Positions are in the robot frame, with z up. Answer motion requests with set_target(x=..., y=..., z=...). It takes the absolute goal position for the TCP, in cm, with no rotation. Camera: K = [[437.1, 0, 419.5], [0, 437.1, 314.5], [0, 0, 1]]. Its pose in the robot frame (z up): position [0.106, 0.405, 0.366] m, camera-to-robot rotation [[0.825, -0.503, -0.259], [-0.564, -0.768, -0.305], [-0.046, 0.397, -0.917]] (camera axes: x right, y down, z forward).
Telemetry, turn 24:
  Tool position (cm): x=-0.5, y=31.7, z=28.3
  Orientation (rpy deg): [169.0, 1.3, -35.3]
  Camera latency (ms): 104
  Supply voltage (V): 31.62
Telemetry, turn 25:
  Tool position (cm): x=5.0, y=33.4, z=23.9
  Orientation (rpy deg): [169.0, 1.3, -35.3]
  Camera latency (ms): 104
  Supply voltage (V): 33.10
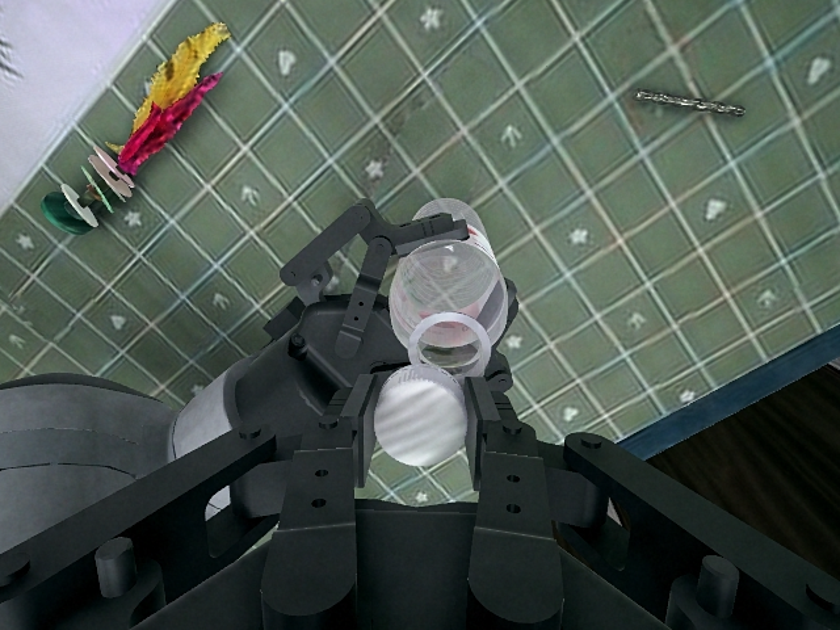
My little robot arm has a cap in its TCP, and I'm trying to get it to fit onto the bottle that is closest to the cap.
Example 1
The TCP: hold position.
set_target(x=5.0, y=33.4, z=23.9)
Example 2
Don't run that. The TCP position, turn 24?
x=-0.5, y=31.7, z=28.3
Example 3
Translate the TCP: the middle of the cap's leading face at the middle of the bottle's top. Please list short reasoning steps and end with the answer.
Now at x=5.0, y=33.4, z=23.9
Move by x=1.4, y=0.3, z=-2.3
x: 5.0 + 1.4 = 6.4
y: 33.4 + 0.3 = 33.7
z: 23.9 - 2.3 = 21.6
Answer: set_target(x=6.4, y=33.7, z=21.6)
